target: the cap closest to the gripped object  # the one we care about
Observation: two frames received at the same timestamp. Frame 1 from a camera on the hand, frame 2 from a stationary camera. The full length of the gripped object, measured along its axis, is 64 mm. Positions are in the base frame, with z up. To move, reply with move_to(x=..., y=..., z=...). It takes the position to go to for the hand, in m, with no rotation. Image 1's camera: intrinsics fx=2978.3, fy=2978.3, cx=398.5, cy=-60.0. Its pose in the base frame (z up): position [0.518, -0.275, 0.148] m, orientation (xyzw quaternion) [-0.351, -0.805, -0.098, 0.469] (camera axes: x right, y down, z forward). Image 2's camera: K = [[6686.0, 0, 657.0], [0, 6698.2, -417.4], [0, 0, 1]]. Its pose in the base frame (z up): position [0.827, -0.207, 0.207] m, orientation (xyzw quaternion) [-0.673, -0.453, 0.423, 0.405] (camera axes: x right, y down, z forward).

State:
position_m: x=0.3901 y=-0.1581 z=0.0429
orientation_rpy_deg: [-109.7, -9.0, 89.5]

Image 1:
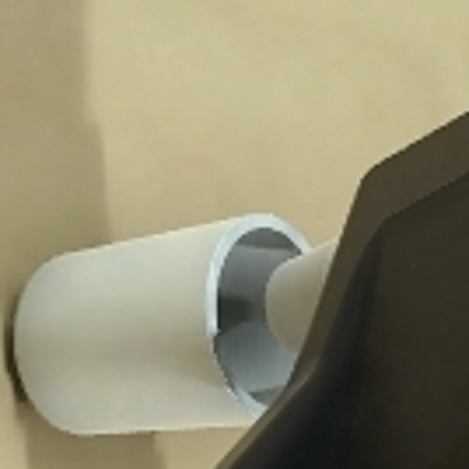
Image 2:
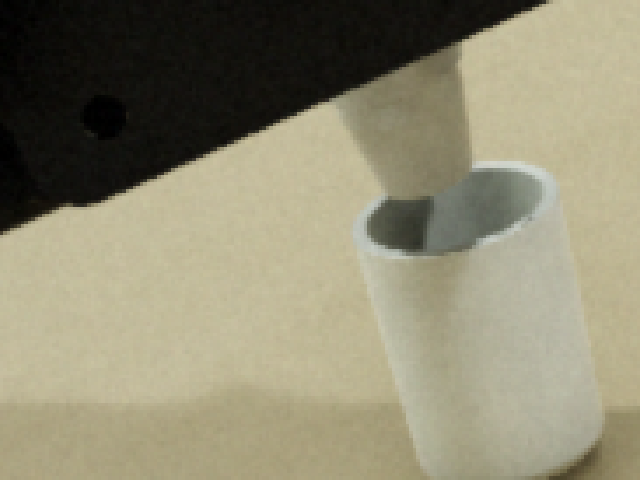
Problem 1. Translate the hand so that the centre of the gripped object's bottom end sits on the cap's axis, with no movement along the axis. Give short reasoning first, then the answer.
Now at x=0.3901 y=-0.1581 z=0.0429
Move by x=-0.0009 y=0.0013 z=0.0000
x: 0.3901 - 0.0009 = 0.3892
y: -0.1581 + 0.0013 = -0.1568
z: 0.0429 + 0.0000 = 0.0429
=> move_to(x=0.3892, y=-0.1568, z=0.0429)
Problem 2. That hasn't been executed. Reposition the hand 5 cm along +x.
move_to(x=0.4401, y=-0.1581, z=0.0429)
